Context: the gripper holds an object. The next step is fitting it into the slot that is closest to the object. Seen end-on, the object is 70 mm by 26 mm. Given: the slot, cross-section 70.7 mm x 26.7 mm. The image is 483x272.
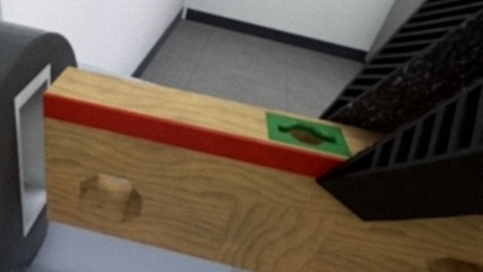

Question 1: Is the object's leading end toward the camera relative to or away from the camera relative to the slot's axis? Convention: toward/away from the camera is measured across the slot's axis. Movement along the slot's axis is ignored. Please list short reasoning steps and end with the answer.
Leading end at (56, 146), slot at (36, 156)
Gap along the axis ≈ 10.0 mm
Pushed straight in, it lands at (35, 141)
Its miss has a component of 4.6 px toward the camera
Scale that way ≈ 0.76 px/mm
Offset = 4.6 / 0.76 = 6.1 mm
=> toward
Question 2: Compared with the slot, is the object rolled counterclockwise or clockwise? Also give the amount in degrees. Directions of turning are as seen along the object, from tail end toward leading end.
clockwise, 1°
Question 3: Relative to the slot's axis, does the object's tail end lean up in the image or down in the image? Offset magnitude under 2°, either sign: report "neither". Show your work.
Leading end at (56, 146)
50 mm back along its center line: (163, 171)
If it were straight, that would be at (163, 173)
The difference has a component of 2.0 px up in the image
At about 2.27 px/mm, that's 2.0 / 2.27 = 0.9 mm
Its tail end leans asin(0.9 / 50) = 1° that way, so its leading end points down in the image
=> neither
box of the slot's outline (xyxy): [18, 77, 48, 226]
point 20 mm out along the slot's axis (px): (76, 166)
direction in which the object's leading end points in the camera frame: [-0.97, -0.21, 0.09]
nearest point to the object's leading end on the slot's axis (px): (56, 161)
